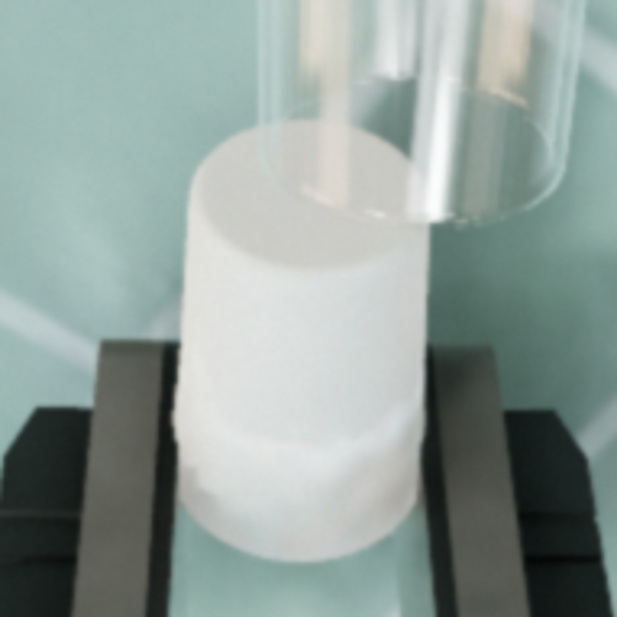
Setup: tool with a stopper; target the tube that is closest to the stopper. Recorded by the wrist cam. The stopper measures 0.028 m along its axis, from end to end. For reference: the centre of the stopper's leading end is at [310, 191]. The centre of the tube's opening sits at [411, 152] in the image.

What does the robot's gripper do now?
Swing the stopper's tail end 11.2° toward the viewer, pivoting on its leading end. Shift the stopper 6 mm to the right. Then push it straight in.

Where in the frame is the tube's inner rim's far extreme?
[411, 87]

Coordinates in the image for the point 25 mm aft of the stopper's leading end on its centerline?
[298, 438]

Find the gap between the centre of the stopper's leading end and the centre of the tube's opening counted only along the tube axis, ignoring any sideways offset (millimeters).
3 mm

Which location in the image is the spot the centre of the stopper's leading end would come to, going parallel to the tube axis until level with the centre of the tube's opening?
[311, 149]

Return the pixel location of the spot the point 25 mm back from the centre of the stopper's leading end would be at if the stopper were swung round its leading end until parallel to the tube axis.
[305, 484]

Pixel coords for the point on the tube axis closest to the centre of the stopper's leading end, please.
[409, 193]
